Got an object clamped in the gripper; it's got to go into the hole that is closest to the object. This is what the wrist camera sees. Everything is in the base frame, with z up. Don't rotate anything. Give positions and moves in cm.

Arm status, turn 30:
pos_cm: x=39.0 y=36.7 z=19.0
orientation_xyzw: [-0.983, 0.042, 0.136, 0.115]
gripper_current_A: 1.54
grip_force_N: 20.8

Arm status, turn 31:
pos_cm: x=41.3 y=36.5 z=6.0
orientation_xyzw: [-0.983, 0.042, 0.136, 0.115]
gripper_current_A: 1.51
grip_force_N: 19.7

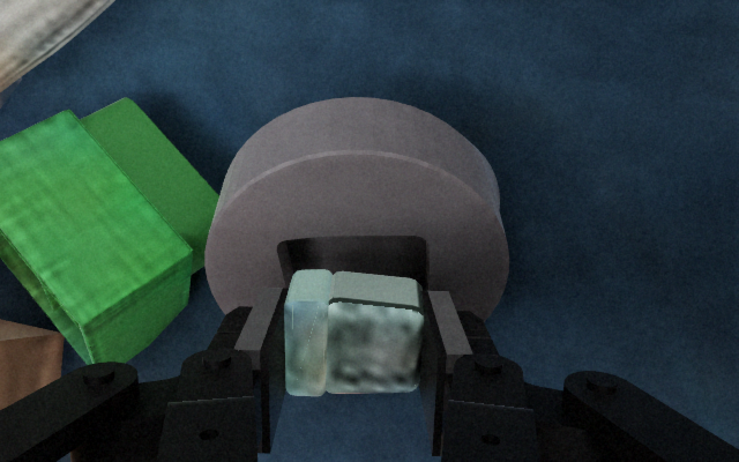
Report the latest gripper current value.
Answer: 1.51 A
